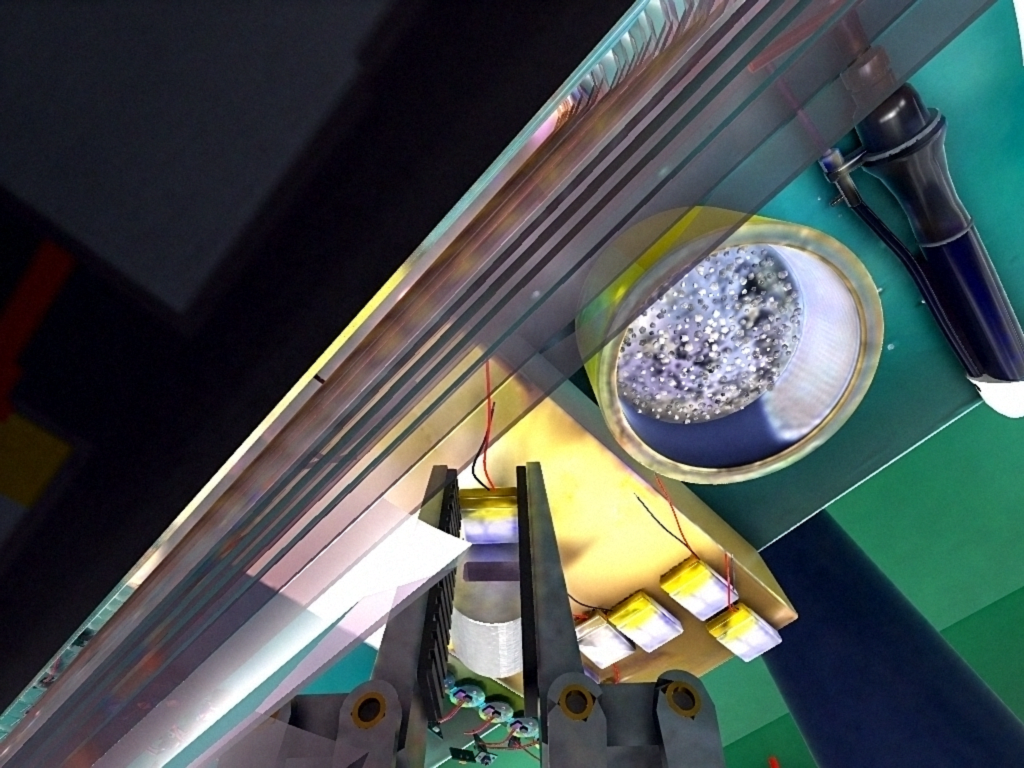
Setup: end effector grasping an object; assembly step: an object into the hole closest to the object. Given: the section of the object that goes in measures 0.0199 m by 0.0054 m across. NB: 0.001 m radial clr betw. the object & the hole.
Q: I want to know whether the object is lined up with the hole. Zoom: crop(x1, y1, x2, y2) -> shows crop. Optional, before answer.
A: crop(410, 390, 610, 590)
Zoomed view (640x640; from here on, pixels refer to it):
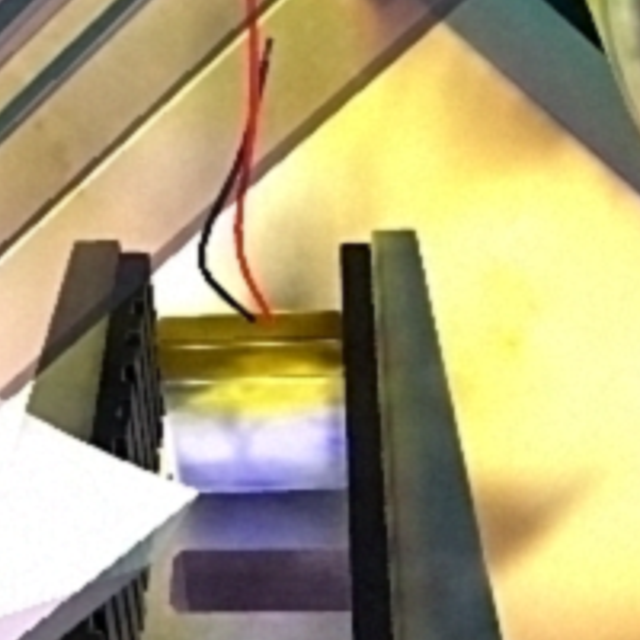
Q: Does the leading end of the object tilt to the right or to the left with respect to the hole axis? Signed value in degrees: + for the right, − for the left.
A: +1
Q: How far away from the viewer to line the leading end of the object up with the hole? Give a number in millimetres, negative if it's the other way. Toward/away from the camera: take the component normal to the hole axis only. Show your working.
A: Leading end at (264, 471), hole at (273, 580)
Gap along the axis ≈ 1.8 mm
Pushed straight in, it lands at (264, 481)
Its miss has a component of 99.1 px away from the viewer
Scale that way ≈ 8.02 px/mm
Offset = 99.1 / 8.02 = 12.4 mm
Answer: -12.4
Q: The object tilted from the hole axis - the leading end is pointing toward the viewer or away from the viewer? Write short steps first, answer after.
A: Leading end at (264, 471)
30 mm back along its center line: (249, 320)
If it were straight, that would be at (254, 289)
The difference has a component of 28.7 px toward the viewer
At about 7.66 px/mm, that's 28.7 / 7.66 = 3.7 mm
Its rear end leans asin(3.7 / 30) = 7° that way, so its leading end points away from the viewer
Answer: Away
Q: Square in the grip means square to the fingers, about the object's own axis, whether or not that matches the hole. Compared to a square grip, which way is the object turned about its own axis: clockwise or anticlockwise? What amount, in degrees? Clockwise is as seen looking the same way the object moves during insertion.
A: 0°
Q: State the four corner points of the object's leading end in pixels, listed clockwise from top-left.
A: (176, 452), (351, 447), (353, 491), (174, 497)
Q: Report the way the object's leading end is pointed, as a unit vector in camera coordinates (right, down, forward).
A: [0.02, 0.72, 0.69]
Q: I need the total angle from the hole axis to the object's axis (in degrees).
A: 7
